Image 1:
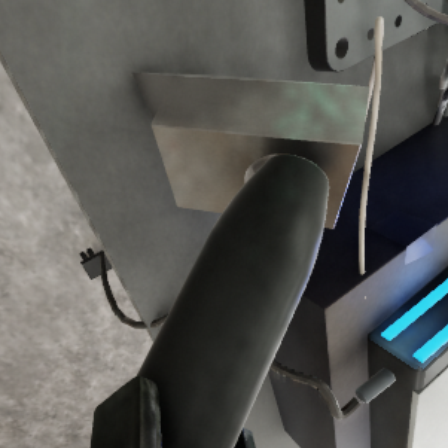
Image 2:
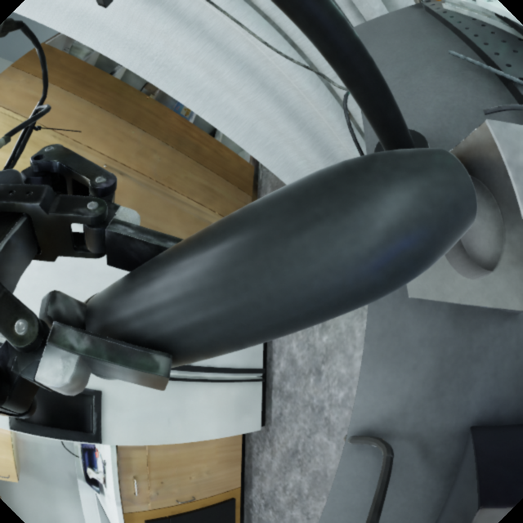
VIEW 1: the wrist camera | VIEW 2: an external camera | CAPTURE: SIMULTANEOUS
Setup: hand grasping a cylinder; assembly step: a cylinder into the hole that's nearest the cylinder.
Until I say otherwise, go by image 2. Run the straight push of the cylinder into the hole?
No. Swing the cylinder's rear end 12° toward the top of the picture and 11° nearer to the camera, pivoting on its leading end. Move the cylinder 12.6 mm toward the bottom of the picture and 3.1 mm further from the camera. Then push it straight in.
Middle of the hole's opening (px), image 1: x=284, y=185
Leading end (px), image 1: x=297, y=174
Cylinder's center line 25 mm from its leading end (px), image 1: x=270, y=231
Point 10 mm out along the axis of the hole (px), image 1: x=280, y=204
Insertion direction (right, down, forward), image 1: [0.26, -0.89, 0.37]
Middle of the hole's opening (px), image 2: x=465, y=227
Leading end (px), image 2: x=453, y=187
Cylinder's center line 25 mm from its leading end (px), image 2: x=385, y=218
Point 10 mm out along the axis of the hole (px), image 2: x=443, y=232
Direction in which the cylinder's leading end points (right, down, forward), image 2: [0.88, -0.39, -0.28]
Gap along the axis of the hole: 4.7 mm
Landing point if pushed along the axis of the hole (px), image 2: x=463, y=186
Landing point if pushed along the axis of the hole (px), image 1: x=299, y=164
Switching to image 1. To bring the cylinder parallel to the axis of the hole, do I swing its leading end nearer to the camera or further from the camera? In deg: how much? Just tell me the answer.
12° further
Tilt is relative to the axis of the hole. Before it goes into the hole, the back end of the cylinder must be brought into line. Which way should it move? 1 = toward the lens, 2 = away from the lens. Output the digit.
1
